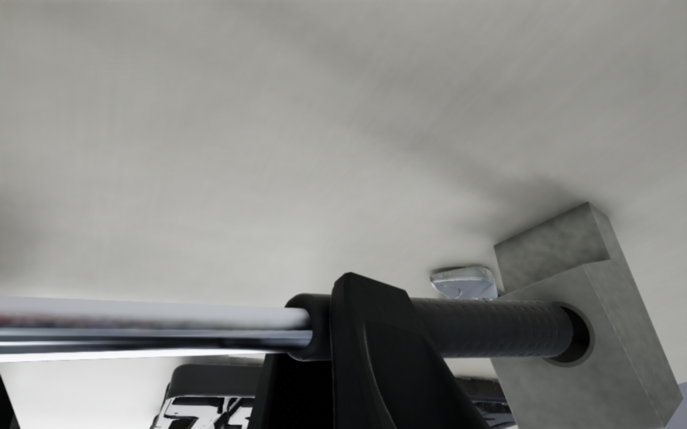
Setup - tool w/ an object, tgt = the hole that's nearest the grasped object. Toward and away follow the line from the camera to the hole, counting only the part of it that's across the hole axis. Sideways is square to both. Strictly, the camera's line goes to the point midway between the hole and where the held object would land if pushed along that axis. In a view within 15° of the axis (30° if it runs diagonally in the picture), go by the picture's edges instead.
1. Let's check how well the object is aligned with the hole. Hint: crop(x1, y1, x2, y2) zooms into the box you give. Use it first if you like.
crop(460, 219, 670, 429)
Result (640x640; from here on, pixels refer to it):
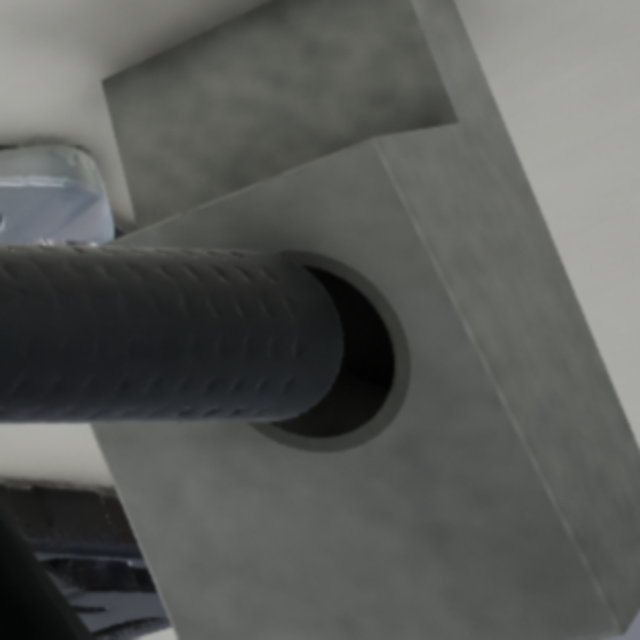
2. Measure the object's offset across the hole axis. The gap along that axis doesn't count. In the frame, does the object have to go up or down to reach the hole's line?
It has to go down in the frame.
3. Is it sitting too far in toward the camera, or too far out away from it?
Too far out away from it
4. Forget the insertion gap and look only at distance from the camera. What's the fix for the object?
Move it toward the camera.
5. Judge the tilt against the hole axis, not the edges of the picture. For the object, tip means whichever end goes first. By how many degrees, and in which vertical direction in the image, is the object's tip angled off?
10° down
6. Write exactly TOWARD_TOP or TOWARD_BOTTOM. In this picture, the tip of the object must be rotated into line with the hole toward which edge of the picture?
TOWARD_TOP
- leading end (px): (264, 335)
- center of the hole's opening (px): (302, 350)
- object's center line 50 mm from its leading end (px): (64, 332)
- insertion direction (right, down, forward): [0.68, 0.02, 0.74]
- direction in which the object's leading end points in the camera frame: [0.73, 0.16, 0.66]
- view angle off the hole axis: 22°
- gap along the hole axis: 5.0 mm
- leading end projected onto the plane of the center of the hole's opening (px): (278, 329)
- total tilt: 10°
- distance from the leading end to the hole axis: 4.1 mm
